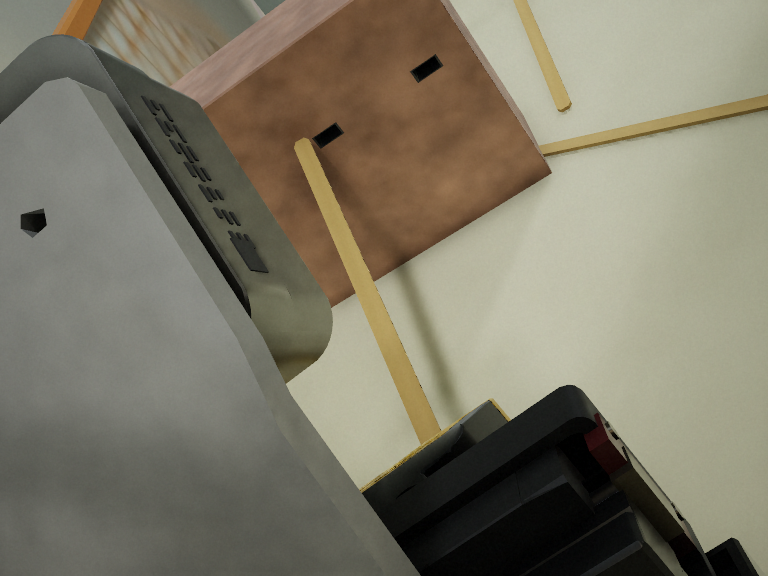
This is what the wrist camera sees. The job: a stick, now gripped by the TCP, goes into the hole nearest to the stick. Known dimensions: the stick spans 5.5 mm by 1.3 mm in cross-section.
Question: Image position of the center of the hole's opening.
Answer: (328, 135)
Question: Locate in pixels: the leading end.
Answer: (300, 141)
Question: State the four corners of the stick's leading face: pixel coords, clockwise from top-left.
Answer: (293, 143), (306, 136), (307, 138), (295, 146)
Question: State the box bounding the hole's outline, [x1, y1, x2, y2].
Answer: [314, 124, 342, 147]
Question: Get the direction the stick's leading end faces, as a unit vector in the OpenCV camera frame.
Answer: [-0.31, -0.68, 0.66]
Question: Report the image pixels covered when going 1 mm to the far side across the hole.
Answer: 2.8
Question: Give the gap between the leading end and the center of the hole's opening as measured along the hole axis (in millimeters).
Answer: 2.3 mm
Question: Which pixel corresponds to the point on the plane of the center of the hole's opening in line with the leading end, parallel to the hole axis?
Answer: (300, 138)
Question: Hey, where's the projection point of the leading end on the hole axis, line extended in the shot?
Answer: (328, 138)
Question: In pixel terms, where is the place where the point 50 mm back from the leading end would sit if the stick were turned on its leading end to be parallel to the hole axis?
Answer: (301, 222)
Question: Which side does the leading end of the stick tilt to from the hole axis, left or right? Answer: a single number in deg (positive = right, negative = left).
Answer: -14
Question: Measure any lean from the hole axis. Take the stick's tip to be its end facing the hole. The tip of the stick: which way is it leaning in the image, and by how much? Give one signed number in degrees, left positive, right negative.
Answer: 14°
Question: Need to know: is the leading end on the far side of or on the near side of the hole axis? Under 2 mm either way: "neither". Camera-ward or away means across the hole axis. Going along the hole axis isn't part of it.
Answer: neither
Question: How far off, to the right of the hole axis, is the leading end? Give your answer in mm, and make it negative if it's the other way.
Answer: -8.9
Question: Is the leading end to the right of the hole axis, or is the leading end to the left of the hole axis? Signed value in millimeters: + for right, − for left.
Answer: -8.9
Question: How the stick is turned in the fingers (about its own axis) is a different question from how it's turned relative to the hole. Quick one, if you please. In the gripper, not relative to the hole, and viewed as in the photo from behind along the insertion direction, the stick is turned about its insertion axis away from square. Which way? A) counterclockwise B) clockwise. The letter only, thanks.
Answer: B
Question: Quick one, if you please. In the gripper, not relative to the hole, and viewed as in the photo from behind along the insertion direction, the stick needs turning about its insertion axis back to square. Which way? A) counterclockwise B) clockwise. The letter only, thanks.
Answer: A
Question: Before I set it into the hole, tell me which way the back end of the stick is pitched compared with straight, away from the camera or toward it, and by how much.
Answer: Away from the camera by 10°
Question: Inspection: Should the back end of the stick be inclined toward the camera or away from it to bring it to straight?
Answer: The back end should be inclined 10° toward the camera.
